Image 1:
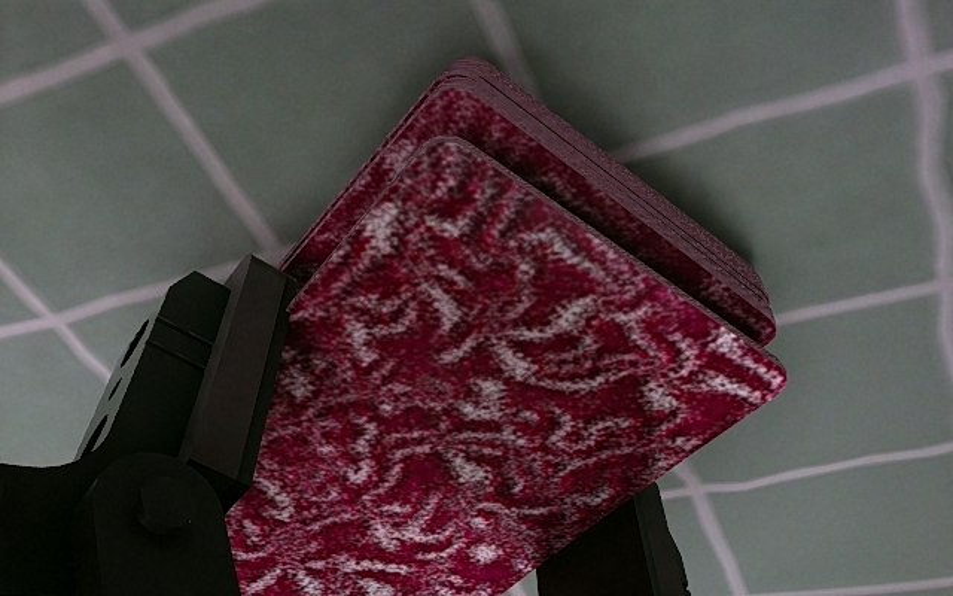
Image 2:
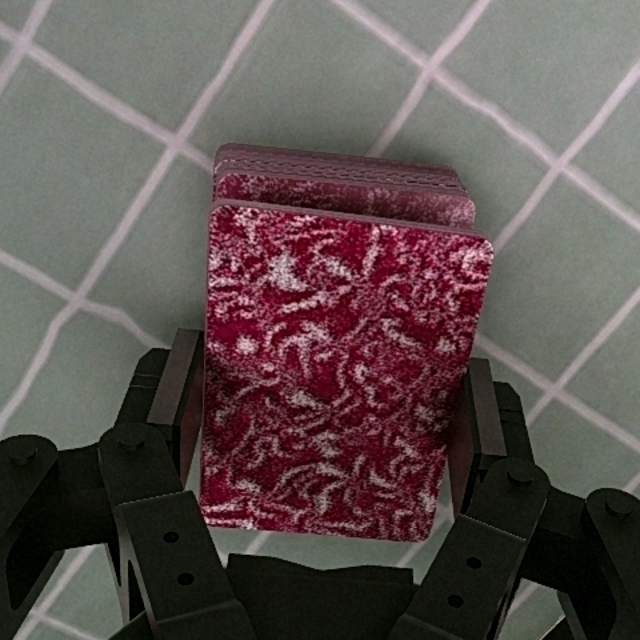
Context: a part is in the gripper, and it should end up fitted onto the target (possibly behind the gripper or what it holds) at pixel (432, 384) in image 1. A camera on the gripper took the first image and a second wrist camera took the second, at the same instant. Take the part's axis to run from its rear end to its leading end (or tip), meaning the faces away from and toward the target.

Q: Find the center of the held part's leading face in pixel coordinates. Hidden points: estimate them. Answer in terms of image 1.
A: (419, 454)
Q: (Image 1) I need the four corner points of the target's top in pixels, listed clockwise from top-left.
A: (450, 70), (792, 326), (421, 571), (143, 430)
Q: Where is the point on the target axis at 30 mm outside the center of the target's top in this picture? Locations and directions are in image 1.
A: (400, 554)
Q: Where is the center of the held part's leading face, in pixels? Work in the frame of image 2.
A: (331, 385)
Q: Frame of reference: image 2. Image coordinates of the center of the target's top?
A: (330, 358)
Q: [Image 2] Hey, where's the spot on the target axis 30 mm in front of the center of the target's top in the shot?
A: (334, 422)
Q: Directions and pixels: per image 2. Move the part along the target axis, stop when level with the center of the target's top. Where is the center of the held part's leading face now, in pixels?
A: (329, 358)
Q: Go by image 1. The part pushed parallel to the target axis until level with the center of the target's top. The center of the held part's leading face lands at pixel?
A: (432, 385)
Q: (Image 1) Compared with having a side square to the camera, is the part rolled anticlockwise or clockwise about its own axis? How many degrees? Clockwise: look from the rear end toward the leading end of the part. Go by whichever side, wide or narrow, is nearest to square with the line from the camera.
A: 35 deg clockwise
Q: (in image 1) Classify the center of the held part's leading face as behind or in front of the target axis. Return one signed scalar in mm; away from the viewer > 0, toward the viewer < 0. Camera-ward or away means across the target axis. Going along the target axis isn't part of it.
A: 0.1
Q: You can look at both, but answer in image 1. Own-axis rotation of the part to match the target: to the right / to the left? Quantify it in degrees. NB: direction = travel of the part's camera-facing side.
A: 0 deg
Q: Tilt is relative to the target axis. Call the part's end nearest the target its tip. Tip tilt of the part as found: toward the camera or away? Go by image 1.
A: As found, the tip is tilted 5° away from the camera.
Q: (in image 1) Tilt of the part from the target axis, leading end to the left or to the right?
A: Left
